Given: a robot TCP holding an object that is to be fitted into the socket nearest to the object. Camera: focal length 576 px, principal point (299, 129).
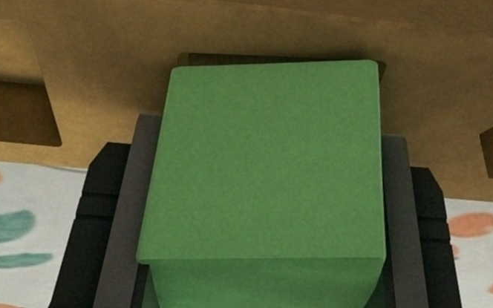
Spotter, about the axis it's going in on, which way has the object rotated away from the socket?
Counterclockwise

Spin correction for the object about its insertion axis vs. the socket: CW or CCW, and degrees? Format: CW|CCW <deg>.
CW 7.0

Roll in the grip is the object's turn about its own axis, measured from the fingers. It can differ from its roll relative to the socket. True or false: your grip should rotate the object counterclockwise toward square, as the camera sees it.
False

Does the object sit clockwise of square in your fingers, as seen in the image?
No

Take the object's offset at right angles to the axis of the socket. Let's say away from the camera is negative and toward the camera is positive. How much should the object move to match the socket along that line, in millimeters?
-1.7 mm

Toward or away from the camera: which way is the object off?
Toward the camera

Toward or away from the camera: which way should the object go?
Away from the camera
